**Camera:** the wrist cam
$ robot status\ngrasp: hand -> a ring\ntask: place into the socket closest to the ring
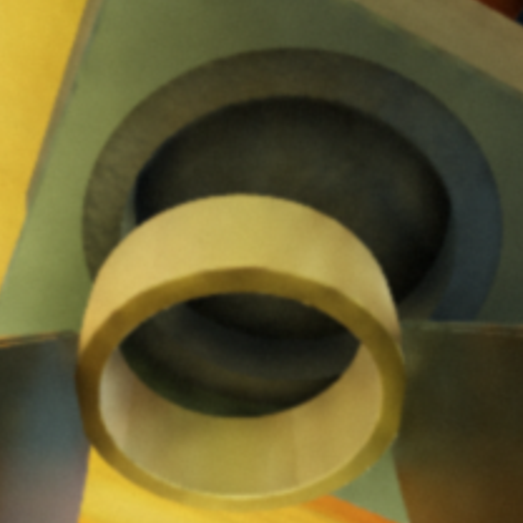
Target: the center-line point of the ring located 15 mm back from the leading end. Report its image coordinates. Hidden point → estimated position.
(239, 406)
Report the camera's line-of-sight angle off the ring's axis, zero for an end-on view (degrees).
38°
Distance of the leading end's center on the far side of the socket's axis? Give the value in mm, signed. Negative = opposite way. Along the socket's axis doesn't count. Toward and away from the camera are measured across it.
+9.9
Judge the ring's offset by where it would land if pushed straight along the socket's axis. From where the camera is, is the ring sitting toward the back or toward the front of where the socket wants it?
back
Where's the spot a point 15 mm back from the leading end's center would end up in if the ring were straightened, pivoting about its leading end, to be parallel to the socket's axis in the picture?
(226, 406)
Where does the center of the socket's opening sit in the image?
(283, 256)
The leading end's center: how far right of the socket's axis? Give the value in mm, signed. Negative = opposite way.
-4.5
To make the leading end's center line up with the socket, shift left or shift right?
right
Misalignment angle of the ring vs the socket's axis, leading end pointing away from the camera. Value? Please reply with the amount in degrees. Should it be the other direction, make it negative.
+1
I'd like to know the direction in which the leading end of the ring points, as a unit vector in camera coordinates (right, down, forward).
[0.05, -0.67, 0.74]
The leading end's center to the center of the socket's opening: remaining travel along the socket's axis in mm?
3.0 mm
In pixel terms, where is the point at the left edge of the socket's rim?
(121, 237)
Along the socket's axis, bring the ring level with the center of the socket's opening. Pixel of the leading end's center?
(240, 314)
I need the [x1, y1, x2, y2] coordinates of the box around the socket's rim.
[121, 96, 456, 380]
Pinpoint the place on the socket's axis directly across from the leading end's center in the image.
(282, 270)
